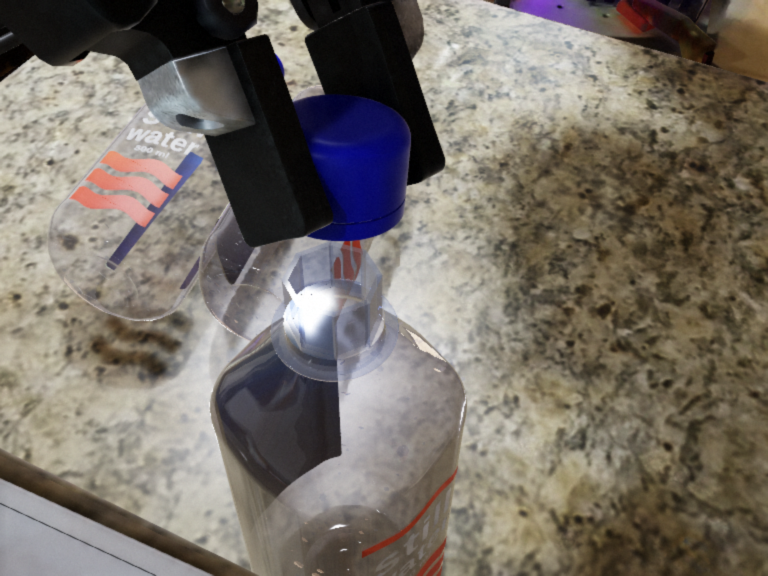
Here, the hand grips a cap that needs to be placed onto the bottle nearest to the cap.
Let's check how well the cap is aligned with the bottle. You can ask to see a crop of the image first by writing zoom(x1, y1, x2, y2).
zoom(170, 0, 520, 350)
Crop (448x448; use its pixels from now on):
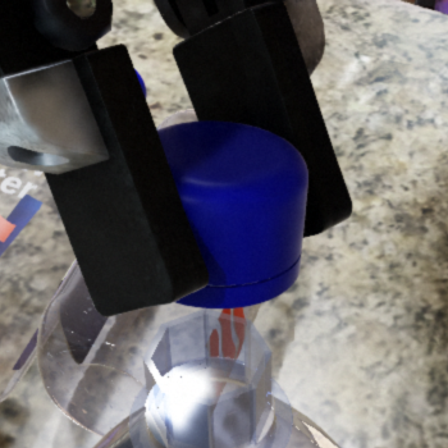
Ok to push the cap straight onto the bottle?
Not yet. Tilt the cap's top 4° left and 14° closer to the camera, pivoting on its bottom. Shift the cap 1.8 mm left. Then push it straight on.
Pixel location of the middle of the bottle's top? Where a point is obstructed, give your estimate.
[207, 355]
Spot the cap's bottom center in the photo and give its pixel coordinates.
[213, 263]
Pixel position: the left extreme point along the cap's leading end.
[126, 261]
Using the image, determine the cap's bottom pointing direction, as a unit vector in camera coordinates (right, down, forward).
[-0.07, 0.81, 0.58]
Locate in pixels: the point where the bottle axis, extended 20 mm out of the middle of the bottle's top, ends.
[203, 278]
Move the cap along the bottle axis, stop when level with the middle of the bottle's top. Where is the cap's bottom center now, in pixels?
[217, 358]
